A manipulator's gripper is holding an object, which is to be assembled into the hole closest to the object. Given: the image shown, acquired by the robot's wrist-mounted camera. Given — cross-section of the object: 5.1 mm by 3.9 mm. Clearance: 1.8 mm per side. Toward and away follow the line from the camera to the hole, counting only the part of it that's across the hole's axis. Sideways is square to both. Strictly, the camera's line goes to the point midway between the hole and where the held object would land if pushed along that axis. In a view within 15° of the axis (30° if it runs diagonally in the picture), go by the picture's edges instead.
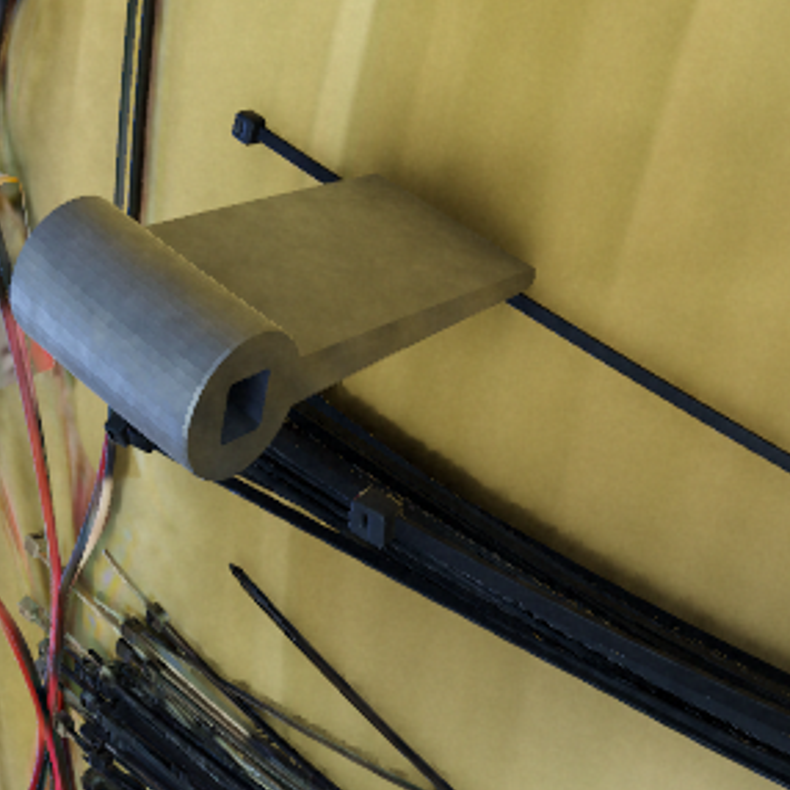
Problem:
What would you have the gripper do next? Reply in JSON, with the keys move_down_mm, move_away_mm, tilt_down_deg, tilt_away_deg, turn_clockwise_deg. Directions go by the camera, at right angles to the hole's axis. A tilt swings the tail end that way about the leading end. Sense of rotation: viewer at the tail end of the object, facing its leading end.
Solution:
{"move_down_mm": -1.8, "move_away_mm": -5.3, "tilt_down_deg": 5, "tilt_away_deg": 1, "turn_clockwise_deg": 5}
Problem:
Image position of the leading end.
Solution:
(358, 507)
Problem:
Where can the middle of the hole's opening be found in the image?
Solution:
(245, 407)
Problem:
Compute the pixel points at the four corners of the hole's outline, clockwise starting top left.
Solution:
(229, 385), (271, 367), (260, 427), (219, 447)
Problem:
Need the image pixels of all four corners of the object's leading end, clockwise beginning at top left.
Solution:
(349, 497), (368, 482), (365, 516), (347, 531)
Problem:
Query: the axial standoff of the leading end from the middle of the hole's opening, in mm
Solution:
17.8
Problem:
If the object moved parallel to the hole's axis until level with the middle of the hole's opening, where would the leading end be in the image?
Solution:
(254, 432)
